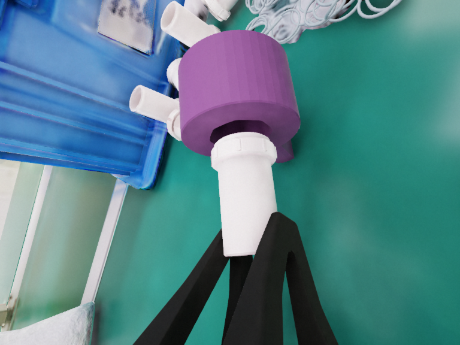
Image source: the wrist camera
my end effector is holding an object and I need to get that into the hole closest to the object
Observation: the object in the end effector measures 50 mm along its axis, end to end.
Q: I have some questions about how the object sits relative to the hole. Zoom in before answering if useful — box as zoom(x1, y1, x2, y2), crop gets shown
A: zoom(160, 90, 400, 330)
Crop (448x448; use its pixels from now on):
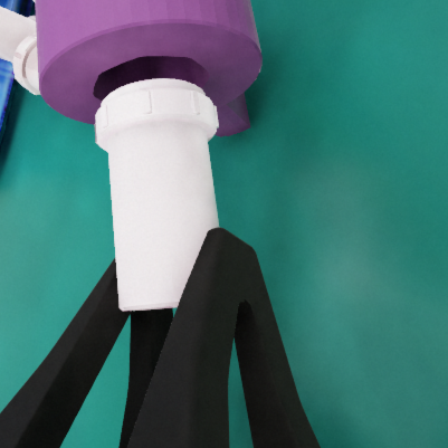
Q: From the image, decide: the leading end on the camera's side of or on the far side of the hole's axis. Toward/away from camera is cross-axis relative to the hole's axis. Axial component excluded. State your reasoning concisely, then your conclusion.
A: Leading end at (152, 101), hole at (150, 85)
Gap along the axis ≈ 7.0 mm
Pushed straight in, it lands at (149, 76)
Its miss has a component of 8.9 px towards the camera
Scale that way ≈ 1.73 px/mm
Offset = 8.9 / 1.73 = 5.1 mm
So: Camera's side
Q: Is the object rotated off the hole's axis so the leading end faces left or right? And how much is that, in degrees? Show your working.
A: Leading end at (152, 101)
50 mm back along its center line: (174, 304)
If it were straight, that would be at (178, 304)
The difference has a component of 4.4 px left
At about 4.48 px/mm, that's 4.4 / 4.48 = 1.0 mm
Its tail end leans asin(1.0 / 50) = 1° that way, so its leading end points right
So: 1° right
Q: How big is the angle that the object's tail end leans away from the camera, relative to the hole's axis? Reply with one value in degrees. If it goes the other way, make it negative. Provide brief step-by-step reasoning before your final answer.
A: If it were straight, the object would be seen about 65° from end-on
It's seen about 66° from end-on
Its tail end leans 66 - 65 = 1° away from the camera, so its leading end points towards the camera
So: 1
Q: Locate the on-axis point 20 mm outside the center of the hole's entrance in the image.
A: (159, 155)
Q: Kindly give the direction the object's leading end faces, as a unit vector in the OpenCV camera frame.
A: [-0.08, -0.95, 0.31]
